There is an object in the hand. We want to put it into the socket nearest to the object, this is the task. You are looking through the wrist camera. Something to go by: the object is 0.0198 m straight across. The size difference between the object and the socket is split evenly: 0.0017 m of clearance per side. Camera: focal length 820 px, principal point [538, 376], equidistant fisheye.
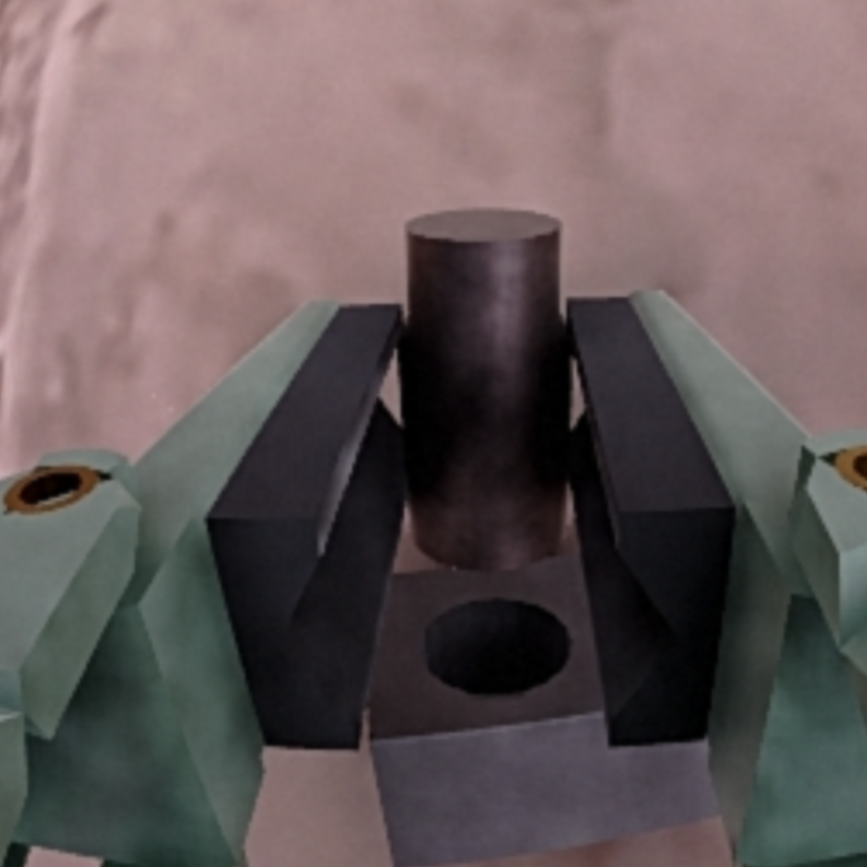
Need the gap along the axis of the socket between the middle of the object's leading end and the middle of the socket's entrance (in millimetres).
27.5 mm
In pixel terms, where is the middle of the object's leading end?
[488, 525]
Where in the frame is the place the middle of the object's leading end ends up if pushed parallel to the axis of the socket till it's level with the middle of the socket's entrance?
[494, 686]
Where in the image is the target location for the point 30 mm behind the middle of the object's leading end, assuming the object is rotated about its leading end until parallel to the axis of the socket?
[482, 292]
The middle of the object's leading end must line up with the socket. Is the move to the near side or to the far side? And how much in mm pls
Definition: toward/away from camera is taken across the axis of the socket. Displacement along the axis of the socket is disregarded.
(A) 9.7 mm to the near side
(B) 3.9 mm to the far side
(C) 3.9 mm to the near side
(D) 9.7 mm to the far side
D
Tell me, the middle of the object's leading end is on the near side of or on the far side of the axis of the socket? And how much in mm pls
near side, 9.7 mm
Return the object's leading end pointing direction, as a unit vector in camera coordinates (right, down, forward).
[-0.01, 0.92, 0.38]
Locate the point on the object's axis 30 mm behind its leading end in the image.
[483, 294]
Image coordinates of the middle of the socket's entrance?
[495, 643]
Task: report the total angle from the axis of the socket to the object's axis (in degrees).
1°
